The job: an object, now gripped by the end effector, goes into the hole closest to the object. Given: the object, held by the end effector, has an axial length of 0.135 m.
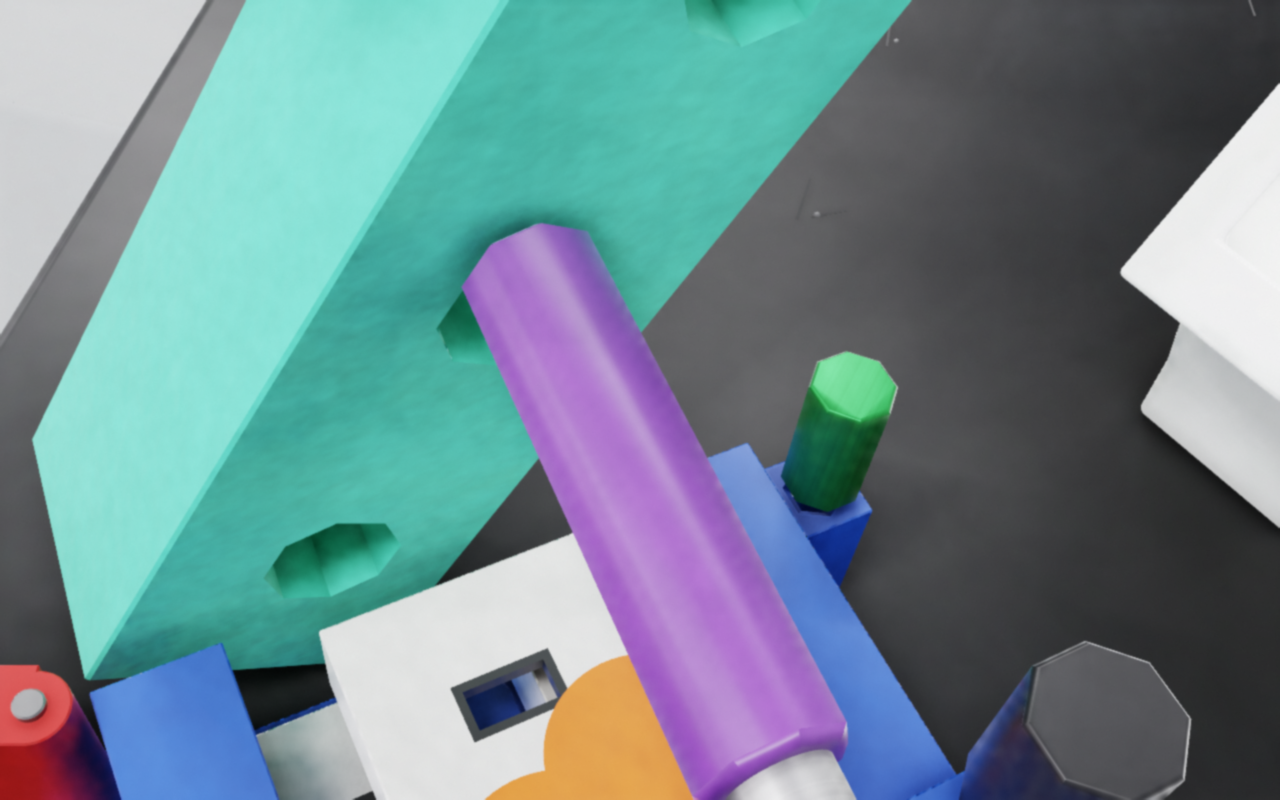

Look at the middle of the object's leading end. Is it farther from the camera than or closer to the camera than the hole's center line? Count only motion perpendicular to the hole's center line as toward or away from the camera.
closer
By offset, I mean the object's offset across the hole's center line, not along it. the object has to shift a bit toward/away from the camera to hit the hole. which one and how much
away, 12.6 mm
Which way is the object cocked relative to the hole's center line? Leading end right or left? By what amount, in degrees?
0°
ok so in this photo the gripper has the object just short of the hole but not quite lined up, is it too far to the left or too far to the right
too far to the right
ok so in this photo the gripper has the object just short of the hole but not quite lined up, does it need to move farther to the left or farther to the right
farther to the left
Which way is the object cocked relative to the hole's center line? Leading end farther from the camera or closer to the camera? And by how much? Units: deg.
0°
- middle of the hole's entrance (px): (514,314)
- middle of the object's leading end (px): (526,266)
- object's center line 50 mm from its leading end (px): (679,578)
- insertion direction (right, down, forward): [-0.39, -0.77, 0.51]
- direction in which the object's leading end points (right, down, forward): [-0.39, -0.77, 0.51]
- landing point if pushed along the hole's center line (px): (519,251)
